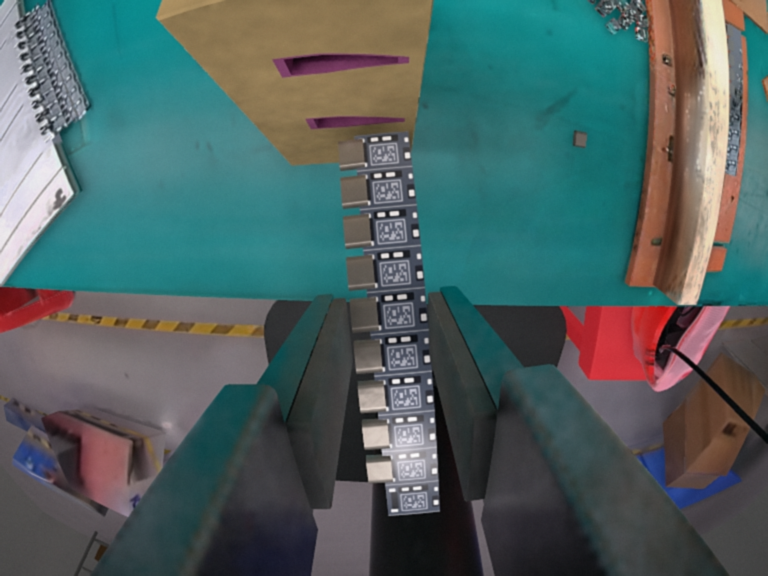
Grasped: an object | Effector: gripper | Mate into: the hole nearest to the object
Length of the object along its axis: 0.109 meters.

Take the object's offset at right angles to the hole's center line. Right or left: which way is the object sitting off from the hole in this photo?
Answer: right
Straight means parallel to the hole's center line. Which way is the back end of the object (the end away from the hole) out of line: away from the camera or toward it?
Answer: Toward it
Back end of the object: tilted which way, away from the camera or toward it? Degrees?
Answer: Toward the camera, 3°
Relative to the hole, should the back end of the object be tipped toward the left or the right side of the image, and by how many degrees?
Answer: Toward the left side, 5 degrees
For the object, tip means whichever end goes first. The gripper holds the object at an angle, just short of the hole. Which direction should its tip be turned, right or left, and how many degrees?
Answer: Right, 5 degrees
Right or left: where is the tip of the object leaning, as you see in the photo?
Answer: left
